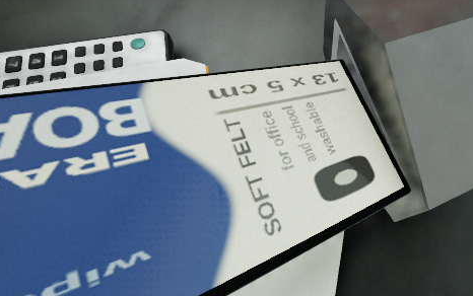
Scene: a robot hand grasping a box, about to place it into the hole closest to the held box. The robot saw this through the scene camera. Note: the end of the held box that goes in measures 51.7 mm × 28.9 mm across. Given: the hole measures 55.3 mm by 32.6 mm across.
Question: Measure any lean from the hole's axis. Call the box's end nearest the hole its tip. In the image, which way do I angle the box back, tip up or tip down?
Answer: Tip up

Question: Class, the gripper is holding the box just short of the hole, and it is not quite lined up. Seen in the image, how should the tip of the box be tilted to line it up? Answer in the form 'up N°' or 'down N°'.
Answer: up 3°

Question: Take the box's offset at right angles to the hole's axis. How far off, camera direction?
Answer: 12.5 mm too close to the camera.

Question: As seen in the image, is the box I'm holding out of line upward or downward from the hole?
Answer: downward

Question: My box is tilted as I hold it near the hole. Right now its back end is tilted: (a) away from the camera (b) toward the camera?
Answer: b

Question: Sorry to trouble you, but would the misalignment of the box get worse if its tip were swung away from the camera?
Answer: Yes

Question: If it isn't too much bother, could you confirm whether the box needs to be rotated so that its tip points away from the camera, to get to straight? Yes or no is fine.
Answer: No
